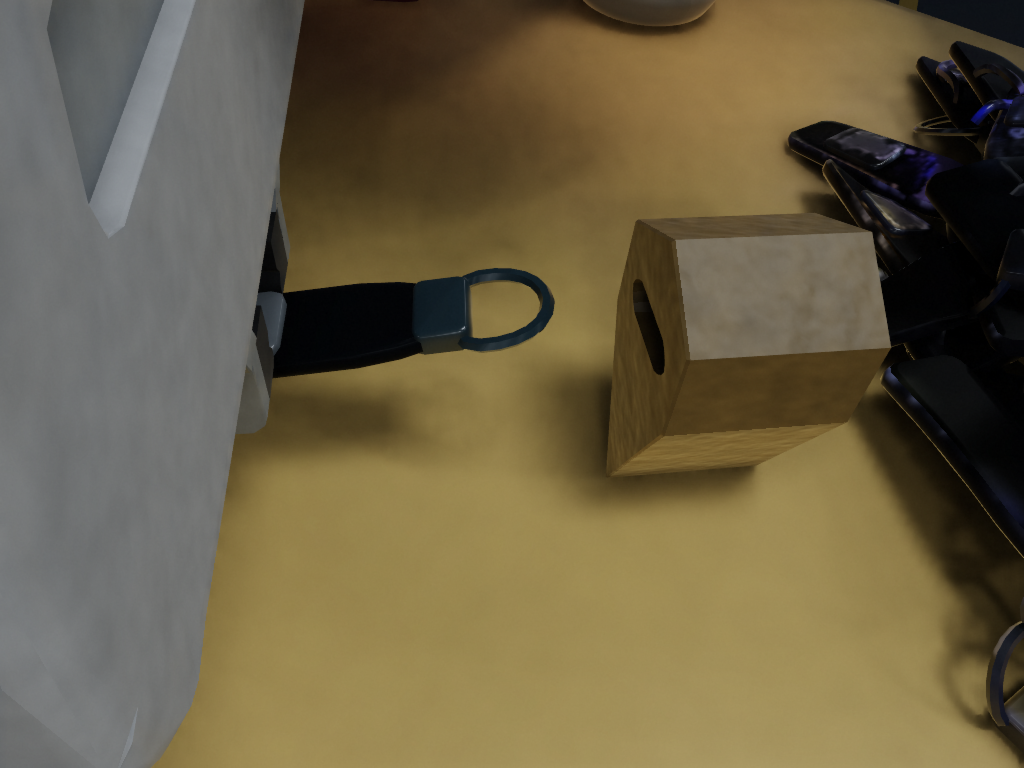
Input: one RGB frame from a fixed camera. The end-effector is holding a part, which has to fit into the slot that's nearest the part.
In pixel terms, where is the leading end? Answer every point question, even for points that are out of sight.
[554, 301]
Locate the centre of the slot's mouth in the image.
[648, 325]
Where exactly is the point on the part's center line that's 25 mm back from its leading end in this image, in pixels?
[423, 317]
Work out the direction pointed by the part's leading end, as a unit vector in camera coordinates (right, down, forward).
[0.99, -0.11, -0.07]
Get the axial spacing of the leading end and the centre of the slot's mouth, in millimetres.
16
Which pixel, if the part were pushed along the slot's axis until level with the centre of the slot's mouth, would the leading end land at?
[639, 296]
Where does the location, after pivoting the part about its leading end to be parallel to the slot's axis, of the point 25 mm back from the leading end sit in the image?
[421, 308]
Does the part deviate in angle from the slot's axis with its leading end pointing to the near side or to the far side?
Near side
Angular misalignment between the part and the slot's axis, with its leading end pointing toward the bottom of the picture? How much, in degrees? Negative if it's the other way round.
-3.8
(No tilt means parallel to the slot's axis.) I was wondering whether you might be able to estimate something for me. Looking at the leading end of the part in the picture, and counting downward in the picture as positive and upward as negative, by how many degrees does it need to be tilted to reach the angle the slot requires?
+3.8°
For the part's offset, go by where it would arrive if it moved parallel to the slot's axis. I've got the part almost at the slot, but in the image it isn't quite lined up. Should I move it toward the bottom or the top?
bottom
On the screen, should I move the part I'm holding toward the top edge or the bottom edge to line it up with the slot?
bottom
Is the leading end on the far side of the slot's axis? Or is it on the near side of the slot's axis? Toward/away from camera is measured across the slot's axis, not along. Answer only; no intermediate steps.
Far side
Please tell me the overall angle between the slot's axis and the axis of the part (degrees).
13.3
